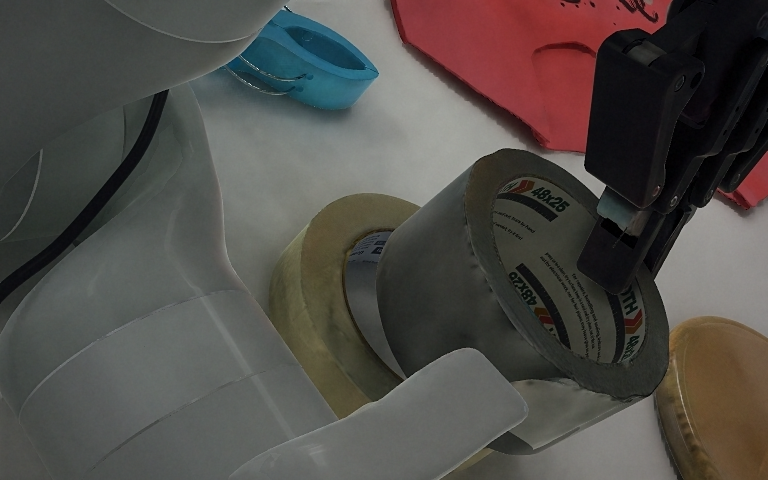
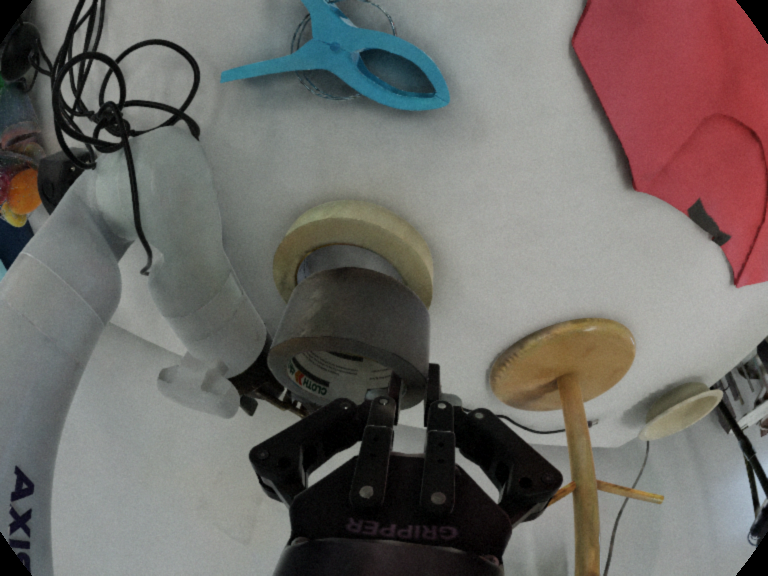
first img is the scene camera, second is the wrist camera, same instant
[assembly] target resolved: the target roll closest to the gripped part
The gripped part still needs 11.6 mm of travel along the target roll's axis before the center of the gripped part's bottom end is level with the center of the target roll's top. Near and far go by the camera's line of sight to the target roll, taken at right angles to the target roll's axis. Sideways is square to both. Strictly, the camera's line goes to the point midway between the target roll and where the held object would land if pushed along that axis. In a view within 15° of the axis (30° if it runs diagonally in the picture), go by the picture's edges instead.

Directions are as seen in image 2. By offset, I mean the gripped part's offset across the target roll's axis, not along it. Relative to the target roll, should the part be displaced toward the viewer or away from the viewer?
Toward the viewer
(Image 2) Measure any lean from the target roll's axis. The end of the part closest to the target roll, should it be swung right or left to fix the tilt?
It should be swung right.
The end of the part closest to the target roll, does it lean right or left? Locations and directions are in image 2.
It leans left.
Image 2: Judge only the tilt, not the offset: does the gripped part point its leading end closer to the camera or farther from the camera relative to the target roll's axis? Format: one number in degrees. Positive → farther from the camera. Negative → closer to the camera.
-3.1
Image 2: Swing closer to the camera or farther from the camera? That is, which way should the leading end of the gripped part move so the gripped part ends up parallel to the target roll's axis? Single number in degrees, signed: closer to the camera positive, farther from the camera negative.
-3.1
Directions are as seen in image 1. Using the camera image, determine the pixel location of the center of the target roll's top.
(427, 312)
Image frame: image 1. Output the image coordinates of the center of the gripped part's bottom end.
(478, 330)
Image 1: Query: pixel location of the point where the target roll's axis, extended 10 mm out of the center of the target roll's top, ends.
(442, 298)
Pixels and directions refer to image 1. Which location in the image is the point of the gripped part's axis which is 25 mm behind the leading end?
(522, 299)
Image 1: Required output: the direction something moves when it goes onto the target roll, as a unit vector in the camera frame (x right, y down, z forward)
[-0.56, 0.56, 0.61]
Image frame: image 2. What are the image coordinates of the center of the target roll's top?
(349, 290)
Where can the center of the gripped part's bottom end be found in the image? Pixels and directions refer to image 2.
(358, 319)
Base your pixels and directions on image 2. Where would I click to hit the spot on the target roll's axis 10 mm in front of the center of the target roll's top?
(346, 300)
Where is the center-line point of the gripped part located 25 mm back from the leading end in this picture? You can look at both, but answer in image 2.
(352, 349)
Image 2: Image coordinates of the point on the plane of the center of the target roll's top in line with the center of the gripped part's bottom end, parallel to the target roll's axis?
(361, 308)
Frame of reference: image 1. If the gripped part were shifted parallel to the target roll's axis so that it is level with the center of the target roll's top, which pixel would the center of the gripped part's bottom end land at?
(460, 345)
